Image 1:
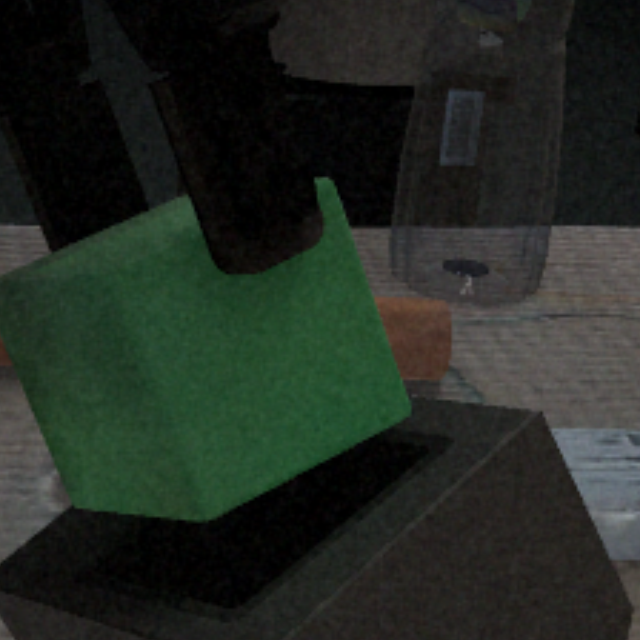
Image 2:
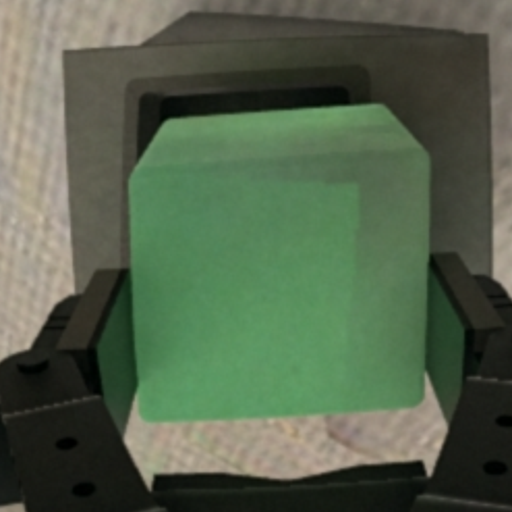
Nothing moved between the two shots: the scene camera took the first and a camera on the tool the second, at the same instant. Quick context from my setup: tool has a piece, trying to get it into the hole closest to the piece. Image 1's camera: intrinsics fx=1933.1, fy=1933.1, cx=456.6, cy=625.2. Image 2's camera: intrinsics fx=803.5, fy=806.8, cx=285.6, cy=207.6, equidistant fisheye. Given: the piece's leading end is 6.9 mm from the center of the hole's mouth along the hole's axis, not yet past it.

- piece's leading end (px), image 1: (240, 463)
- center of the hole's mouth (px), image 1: (257, 511)
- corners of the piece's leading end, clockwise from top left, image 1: (70, 510), (263, 408), (417, 414), (212, 528)
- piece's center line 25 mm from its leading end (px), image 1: (197, 349)
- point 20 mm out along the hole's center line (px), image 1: (211, 431)
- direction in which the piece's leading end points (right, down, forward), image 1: [0.30, 0.88, 0.37]
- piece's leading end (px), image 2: (272, 216)
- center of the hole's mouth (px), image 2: (241, 191)
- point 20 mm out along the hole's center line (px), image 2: (233, 198)
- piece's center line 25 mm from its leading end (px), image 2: (274, 252)
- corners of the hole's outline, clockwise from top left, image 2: (125, 89), (354, 80), (360, 293), (136, 298)
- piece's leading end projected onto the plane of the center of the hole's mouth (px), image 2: (273, 213)
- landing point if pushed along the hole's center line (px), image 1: (255, 490)

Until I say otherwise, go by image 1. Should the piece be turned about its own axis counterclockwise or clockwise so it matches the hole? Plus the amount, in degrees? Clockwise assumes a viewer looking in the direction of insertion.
clockwise, 1°

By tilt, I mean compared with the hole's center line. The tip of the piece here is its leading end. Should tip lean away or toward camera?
away

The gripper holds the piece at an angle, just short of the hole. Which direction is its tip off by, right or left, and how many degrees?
Left, 9 degrees

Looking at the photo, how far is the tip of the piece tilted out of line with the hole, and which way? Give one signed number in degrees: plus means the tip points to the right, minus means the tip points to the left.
-9°

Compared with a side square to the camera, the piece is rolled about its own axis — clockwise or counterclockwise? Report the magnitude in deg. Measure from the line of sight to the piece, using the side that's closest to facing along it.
counterclockwise, 29°

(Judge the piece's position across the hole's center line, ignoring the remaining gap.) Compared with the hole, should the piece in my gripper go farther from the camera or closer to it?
It should go closer to the camera.
